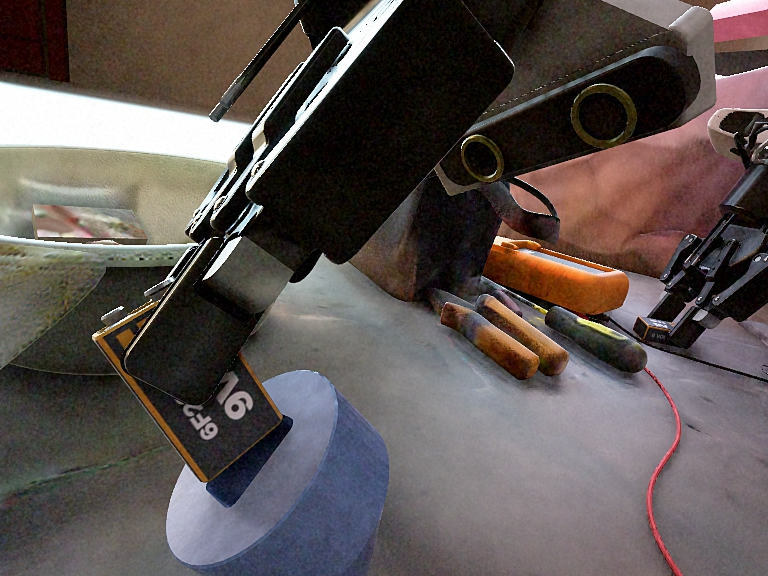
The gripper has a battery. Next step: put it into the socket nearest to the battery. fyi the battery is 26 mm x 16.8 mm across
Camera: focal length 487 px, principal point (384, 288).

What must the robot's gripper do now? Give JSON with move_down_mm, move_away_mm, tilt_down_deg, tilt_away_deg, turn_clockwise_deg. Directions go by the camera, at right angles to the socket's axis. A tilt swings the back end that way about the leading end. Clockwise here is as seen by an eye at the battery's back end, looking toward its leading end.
{"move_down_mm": 0.2, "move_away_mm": 0.5, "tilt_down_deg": 14, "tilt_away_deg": -8, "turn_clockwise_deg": -3}
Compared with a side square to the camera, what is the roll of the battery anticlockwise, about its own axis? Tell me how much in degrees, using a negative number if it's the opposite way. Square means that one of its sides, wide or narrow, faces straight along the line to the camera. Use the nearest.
6
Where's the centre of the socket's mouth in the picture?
(249, 454)
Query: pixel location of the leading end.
(238, 444)
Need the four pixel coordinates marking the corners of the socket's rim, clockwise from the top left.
(266, 406), (297, 420), (229, 511), (202, 486)
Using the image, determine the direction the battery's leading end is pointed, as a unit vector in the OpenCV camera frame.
[0.46, 0.85, 0.26]
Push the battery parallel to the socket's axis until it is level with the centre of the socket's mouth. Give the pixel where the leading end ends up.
(250, 454)
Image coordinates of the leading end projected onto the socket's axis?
(237, 444)
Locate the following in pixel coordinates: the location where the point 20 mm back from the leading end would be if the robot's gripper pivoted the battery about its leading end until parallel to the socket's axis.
(185, 401)
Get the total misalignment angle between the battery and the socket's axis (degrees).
16
